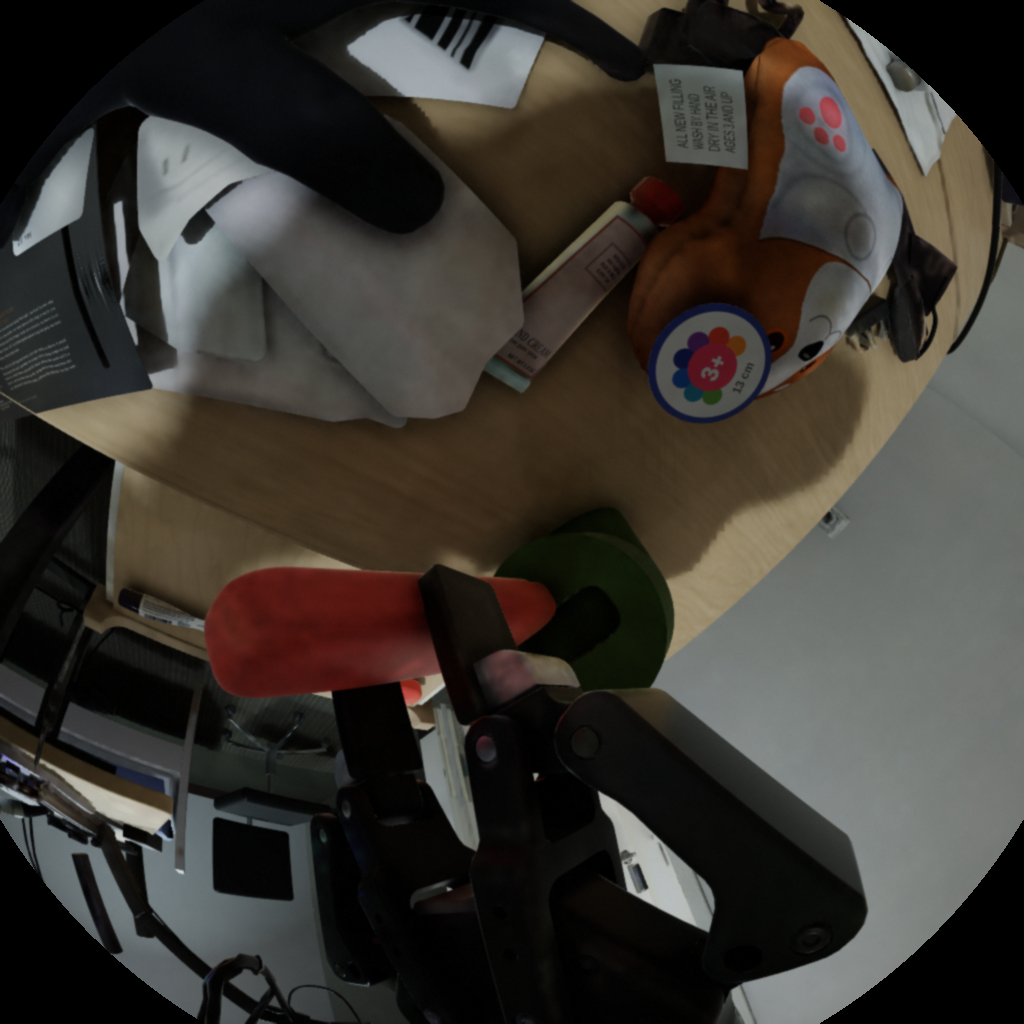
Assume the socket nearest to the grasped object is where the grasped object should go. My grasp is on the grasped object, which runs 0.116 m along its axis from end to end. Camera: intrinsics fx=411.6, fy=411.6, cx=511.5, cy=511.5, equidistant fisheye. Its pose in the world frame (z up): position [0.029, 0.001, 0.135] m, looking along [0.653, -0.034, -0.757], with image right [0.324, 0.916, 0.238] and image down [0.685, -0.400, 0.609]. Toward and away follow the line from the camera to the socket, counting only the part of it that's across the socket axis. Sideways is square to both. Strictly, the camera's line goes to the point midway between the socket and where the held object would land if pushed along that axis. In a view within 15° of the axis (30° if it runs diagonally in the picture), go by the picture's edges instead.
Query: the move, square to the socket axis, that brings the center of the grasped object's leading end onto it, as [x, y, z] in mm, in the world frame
[1.7, 16.0, 13.7]

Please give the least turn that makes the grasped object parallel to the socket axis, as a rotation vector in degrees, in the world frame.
[-1, 8, 4]

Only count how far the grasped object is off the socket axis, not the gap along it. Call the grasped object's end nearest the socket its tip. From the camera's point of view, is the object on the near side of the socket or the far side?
The far side.

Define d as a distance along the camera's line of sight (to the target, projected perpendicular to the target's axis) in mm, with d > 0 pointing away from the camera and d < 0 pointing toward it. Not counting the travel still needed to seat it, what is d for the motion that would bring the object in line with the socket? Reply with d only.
-15.8

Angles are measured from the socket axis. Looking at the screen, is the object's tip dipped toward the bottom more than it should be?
Yes

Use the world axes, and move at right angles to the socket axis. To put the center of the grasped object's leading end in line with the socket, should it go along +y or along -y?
+y

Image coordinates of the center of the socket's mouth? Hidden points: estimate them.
(566,633)

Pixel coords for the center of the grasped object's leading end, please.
(512,622)

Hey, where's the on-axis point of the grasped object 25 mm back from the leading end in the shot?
(477,626)

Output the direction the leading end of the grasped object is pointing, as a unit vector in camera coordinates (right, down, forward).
[0.48, 0.18, 0.86]

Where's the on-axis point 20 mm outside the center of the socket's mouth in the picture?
(546,647)

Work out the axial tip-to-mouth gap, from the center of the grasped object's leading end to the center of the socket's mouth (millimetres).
5.1 mm

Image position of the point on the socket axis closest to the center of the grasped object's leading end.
(561,636)

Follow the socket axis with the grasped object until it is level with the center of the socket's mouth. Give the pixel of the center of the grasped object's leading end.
(518,620)

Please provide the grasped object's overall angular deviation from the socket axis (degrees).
9°
